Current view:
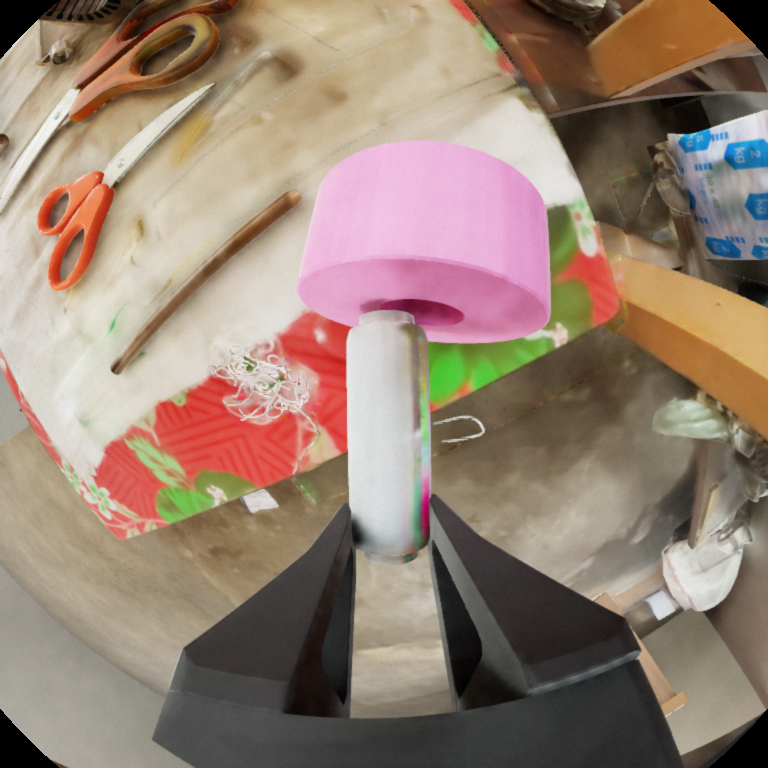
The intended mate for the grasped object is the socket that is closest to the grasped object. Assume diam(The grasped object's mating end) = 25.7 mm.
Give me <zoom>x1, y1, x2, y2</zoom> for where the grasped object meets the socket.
<zoom>150, 210, 590, 650</zoom>
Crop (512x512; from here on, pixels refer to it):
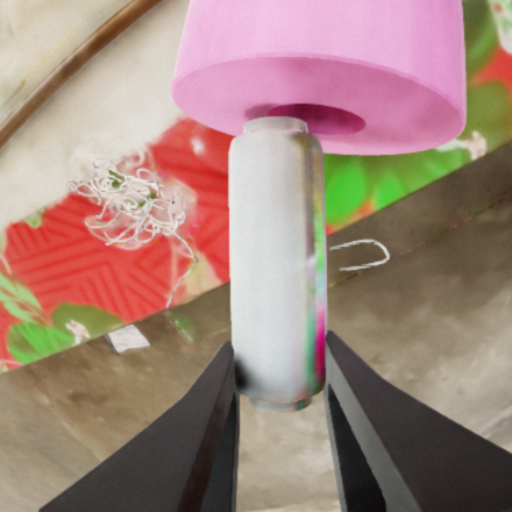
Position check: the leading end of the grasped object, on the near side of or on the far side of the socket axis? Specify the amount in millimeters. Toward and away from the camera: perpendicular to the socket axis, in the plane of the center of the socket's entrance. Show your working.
Leading end at [275, 125], socket at [316, 120]
Gap along the axis ≈ 2.8 mm
Pushed straight in, it lands at [276, 116]
Its miss has a component of 0.6 px to the far side
Scale that way ≈ 1.04 px/mm
Offset = 0.6 / 1.04 = 0.6 mm
Answer: 0.6 mm to the far side
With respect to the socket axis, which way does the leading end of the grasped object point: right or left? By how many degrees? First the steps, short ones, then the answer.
Leading end at [275, 125]
50 mm back along its center line: [279, 308]
If it were straight, that would be at [252, 307]
The difference has a component of 27.1 px right
At about 3.72 px/mm, that's 27.1 / 3.72 = 7.3 mm
Its rear end leans asin(7.3 / 50) = 8° that way, so its leading end points left
Answer: 8° left
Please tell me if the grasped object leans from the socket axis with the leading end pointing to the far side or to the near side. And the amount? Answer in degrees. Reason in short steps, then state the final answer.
If it were straight, the grasped object would be seen about 74° from end-on
It's seen about 74° from end-on
Its rear end leans 74 - 74 = 0°
Answer: 0°
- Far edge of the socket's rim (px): [312, 133]
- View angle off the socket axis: 73°
